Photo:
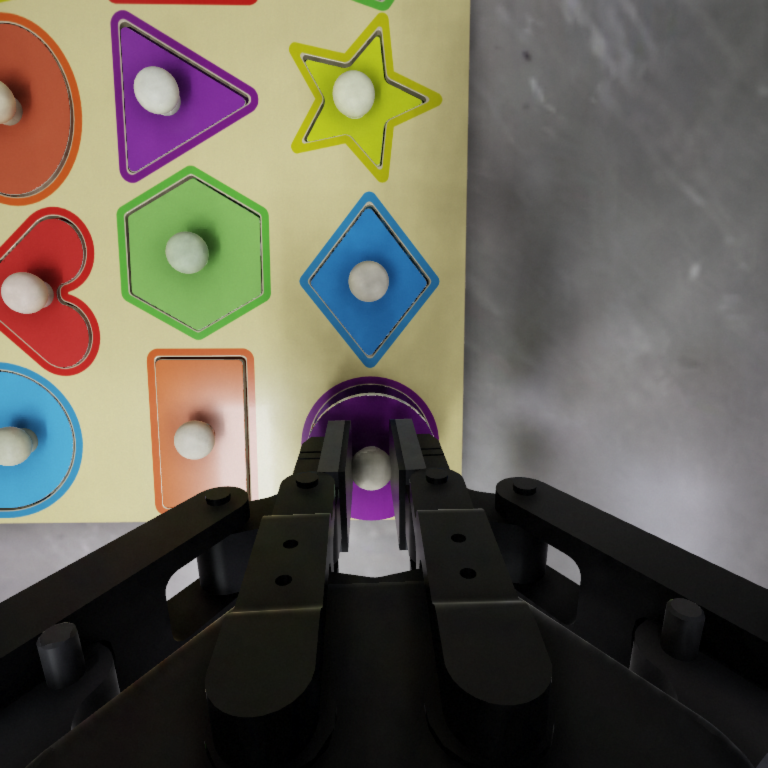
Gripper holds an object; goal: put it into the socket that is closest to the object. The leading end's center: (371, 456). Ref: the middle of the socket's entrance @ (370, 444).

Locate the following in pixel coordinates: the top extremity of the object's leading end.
(371, 392)

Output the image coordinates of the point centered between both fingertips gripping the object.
(370, 458)

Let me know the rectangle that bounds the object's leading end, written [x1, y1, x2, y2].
[305, 392, 435, 516]

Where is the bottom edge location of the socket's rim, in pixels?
(370, 503)

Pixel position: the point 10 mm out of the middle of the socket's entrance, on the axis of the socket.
(370, 452)

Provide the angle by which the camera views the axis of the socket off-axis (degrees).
14 deg

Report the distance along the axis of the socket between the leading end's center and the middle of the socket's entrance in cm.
Unclear from nearly end-on: about 0.00 to 1.90 cm. A look from the side would help.

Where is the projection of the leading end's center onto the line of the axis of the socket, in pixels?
(370, 457)

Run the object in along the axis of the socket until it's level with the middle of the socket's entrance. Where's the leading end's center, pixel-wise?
(371, 443)

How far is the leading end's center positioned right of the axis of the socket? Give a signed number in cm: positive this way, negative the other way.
+0.03

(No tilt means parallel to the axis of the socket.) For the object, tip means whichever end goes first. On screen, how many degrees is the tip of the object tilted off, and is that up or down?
5°, up

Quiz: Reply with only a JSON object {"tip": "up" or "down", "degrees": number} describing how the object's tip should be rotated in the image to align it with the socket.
{"tip": "down", "degrees": 5}

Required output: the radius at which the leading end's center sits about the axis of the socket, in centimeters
0.05 cm
